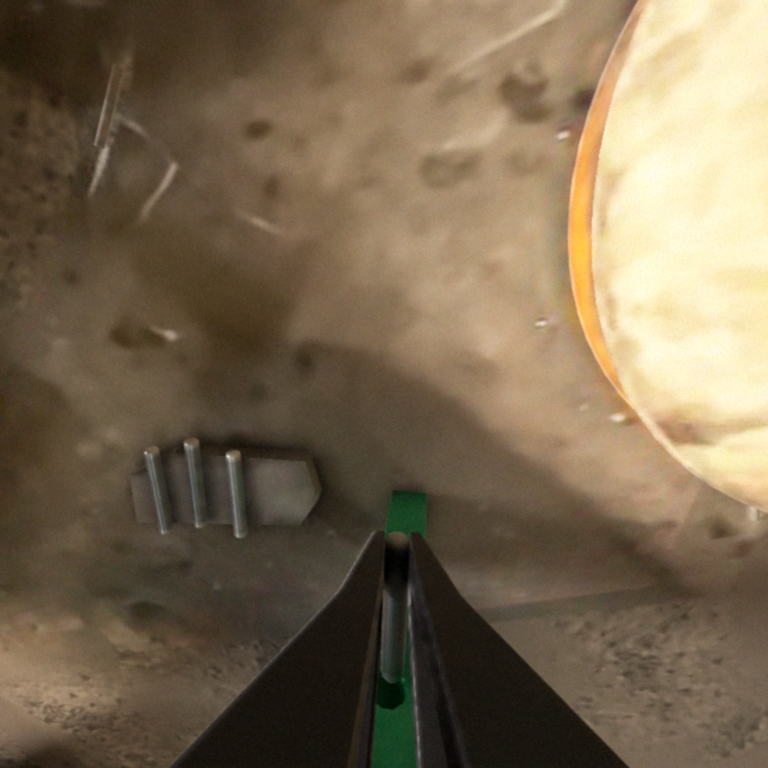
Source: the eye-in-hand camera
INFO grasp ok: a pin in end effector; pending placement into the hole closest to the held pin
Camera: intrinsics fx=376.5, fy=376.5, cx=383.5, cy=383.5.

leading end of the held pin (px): (392, 673)
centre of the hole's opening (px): (388, 688)
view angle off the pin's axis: 33 deg
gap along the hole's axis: 2 mm
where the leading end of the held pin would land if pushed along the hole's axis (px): (392, 678)
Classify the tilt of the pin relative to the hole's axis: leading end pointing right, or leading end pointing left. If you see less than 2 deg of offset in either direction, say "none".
none
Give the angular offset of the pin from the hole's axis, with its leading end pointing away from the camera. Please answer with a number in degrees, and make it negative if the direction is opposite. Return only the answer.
1
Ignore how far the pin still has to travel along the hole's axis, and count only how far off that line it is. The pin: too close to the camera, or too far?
Too far
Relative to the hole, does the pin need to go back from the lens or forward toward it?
Forward toward the lens, 3 mm.
